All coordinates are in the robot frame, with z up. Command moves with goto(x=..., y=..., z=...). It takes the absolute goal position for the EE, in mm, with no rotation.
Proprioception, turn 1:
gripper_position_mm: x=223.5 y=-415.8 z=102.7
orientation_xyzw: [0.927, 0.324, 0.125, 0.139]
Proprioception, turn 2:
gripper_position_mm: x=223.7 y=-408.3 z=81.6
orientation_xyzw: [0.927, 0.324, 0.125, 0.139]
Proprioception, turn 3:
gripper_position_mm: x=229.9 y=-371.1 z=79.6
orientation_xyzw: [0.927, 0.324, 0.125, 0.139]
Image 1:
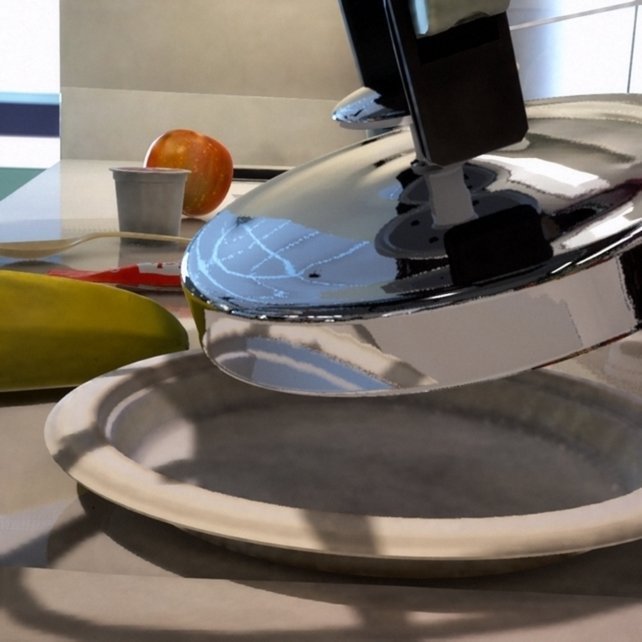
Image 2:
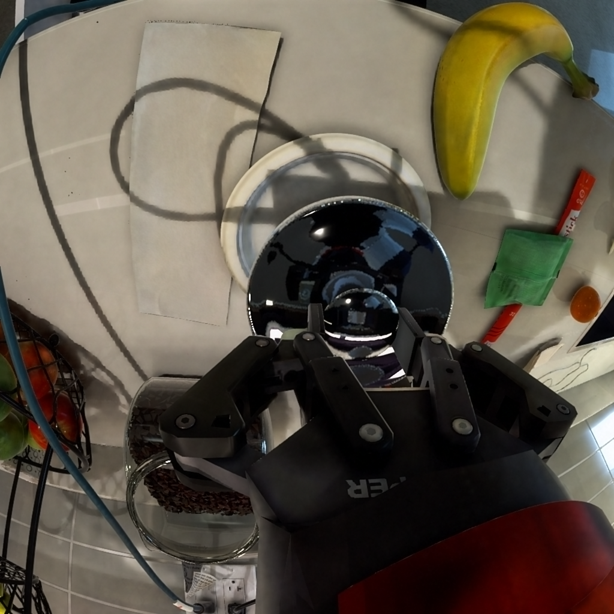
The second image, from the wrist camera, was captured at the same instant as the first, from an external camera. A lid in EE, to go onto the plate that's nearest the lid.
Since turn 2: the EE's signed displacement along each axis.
x=6.2 y=37.2 z=-2.0
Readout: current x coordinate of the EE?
229.9 mm
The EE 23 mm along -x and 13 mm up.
goto(x=206.9, y=-371.1, z=92.6)
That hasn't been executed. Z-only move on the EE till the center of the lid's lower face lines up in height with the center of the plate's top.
goto(x=229.9, y=-371.1, z=44.9)
